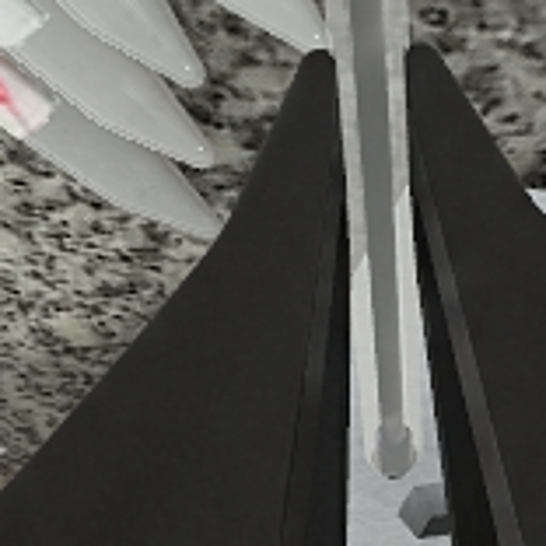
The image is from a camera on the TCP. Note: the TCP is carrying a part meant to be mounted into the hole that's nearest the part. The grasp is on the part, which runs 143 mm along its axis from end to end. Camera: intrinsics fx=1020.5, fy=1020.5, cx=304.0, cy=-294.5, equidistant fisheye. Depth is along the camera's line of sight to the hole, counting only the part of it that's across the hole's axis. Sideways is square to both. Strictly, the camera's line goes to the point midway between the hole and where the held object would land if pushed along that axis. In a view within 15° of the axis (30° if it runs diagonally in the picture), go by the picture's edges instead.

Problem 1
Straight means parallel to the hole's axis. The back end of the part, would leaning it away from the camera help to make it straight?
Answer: No
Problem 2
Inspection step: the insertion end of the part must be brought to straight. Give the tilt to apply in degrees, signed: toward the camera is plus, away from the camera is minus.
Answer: -2°
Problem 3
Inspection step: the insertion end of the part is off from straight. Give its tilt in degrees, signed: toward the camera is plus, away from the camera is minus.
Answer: 2°
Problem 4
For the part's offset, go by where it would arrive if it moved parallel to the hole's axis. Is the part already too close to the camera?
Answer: No
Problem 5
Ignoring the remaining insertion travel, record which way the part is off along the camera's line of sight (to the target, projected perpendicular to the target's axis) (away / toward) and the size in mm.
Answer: Away, 4.0 mm
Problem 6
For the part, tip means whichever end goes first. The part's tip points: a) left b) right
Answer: a
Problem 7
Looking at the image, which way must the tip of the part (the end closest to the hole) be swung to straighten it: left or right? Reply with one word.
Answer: right
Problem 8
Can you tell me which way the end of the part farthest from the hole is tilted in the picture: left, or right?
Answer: Right
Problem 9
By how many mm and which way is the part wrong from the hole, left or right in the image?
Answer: 1.7 mm left
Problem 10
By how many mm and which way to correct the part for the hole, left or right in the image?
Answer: 1.7 mm right
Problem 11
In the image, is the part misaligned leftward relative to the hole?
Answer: Yes
